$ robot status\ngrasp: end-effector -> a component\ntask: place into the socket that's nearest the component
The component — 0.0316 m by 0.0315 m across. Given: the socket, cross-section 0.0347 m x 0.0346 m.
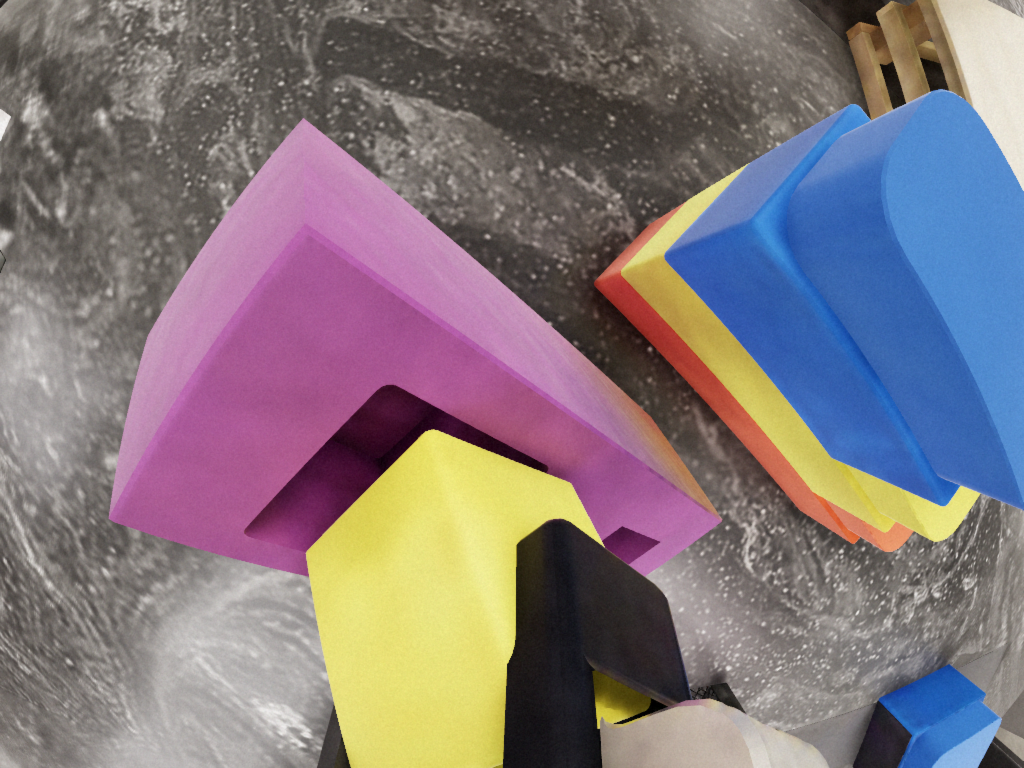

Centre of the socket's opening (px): [400, 503]
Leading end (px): [441, 520]
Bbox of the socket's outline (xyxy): [239, 380, 552, 575]
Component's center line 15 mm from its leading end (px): [471, 607]
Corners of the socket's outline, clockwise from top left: [387, 380], [552, 468], [410, 575], [239, 534]
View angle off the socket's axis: 56°
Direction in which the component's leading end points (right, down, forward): [-0.35, -0.66, 0.66]
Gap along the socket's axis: 1.8 mm
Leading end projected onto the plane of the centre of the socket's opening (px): [438, 511]
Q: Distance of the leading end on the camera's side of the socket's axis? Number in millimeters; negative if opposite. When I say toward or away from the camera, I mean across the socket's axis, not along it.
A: -5.1
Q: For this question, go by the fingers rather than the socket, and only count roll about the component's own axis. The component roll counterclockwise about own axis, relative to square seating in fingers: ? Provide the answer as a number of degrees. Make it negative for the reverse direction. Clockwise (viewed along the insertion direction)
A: 0
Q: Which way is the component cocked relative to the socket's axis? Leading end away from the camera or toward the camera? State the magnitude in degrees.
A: 0°
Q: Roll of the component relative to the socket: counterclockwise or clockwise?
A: Counterclockwise
